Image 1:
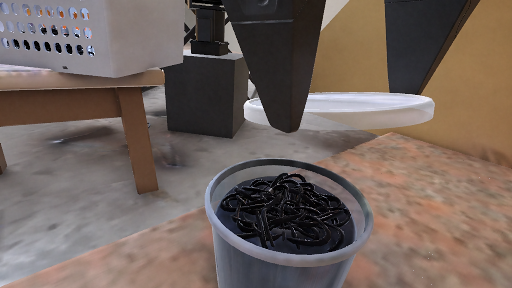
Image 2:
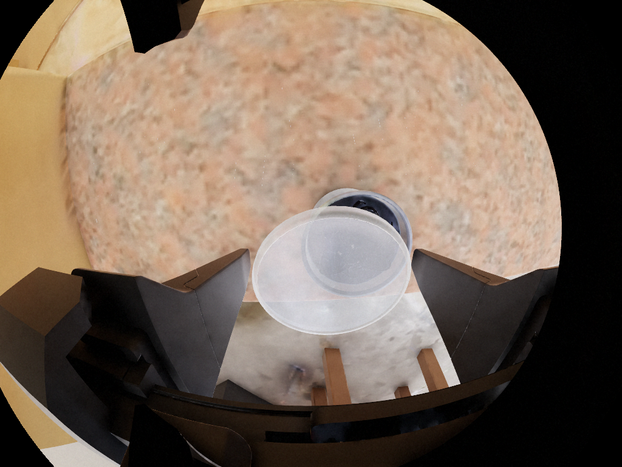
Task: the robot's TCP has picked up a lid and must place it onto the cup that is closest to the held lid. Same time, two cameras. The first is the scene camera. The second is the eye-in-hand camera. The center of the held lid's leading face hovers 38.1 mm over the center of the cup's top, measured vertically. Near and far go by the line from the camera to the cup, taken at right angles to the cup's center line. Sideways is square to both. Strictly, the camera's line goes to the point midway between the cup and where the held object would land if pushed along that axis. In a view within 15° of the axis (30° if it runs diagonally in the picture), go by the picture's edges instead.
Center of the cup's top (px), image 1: [287, 193]
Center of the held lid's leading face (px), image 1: [329, 112]
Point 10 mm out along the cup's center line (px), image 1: [289, 176]
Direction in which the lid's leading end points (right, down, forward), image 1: [0.04, 0.97, 0.26]
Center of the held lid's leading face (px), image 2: [332, 279]
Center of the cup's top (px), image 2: [359, 249]
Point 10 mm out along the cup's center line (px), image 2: [362, 255]
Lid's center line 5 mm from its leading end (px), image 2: [333, 285]
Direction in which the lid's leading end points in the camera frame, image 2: [-0.02, -0.50, 0.87]
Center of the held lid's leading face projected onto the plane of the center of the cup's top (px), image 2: [326, 250]
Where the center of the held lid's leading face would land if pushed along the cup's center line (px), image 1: [316, 180]

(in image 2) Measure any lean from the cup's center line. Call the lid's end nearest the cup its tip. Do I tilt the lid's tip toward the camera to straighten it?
No.

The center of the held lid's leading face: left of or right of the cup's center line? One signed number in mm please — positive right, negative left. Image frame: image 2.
-21

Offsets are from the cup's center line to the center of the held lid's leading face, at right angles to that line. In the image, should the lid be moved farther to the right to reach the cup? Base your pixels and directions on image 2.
Yes

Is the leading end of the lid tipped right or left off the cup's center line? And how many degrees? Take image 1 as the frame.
8 degrees right

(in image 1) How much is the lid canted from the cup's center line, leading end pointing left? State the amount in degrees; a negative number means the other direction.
-8
